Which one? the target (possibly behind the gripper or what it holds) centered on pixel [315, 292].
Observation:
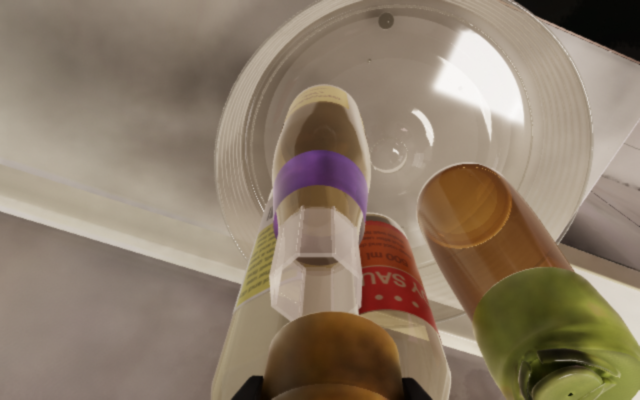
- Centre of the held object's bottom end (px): x=333, y=356
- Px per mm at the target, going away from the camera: 2.8
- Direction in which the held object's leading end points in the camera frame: [0.04, -0.51, 0.86]
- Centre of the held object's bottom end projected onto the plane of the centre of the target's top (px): x=332, y=314
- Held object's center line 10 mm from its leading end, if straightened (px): x=333, y=388
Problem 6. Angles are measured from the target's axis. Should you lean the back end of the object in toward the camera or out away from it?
toward
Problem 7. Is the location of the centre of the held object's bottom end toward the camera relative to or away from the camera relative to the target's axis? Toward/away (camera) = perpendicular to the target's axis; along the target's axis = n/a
Away
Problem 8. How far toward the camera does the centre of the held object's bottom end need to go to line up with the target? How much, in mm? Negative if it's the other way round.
8.1
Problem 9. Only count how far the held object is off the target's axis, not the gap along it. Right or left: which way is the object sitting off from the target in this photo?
right
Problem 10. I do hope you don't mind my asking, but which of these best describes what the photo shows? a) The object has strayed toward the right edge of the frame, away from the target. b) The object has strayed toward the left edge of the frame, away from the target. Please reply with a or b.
a
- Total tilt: 5 degrees
